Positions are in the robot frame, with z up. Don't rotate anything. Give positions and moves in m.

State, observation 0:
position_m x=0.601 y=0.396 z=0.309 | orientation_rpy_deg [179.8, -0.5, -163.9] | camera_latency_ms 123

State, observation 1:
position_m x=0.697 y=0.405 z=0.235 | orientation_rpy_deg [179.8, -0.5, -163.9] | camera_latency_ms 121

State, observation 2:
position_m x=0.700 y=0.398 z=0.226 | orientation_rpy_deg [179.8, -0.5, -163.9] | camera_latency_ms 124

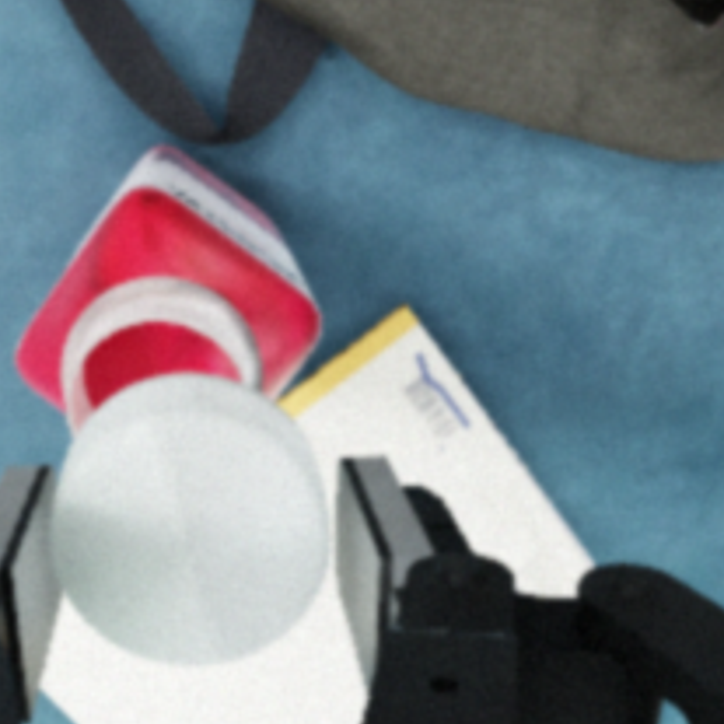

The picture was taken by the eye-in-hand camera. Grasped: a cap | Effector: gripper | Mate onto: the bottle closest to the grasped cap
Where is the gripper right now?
x=0.700 y=0.398 z=0.226
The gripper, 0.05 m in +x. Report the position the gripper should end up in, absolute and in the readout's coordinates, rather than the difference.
x=0.750 y=0.398 z=0.226
